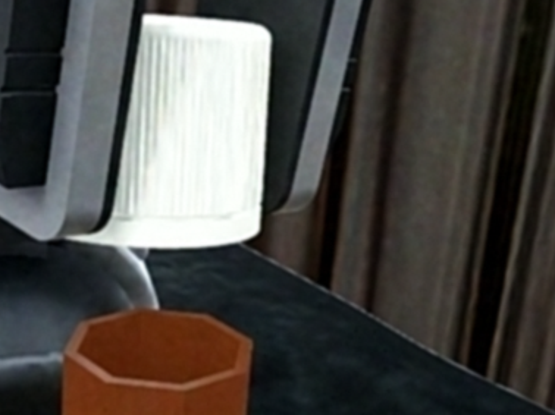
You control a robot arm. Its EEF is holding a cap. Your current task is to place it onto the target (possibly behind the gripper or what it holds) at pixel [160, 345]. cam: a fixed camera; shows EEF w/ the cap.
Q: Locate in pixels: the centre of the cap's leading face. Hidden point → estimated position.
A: (144, 223)
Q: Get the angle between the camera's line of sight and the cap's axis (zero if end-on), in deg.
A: 79 degrees
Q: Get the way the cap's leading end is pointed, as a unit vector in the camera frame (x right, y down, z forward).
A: [-0.07, 0.97, 0.23]
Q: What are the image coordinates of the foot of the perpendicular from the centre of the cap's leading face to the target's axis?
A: (166, 254)
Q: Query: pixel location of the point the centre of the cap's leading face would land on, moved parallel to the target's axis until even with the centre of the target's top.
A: (139, 309)
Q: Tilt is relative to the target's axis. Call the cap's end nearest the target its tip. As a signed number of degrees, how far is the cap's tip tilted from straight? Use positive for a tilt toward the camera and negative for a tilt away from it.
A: +8°
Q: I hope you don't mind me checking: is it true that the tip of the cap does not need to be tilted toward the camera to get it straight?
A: Yes
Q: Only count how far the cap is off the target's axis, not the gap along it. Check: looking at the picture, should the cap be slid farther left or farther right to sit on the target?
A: Farther right
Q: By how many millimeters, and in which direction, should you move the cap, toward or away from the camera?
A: 10.8 mm toward the camera
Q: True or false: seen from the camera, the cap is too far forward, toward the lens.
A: False
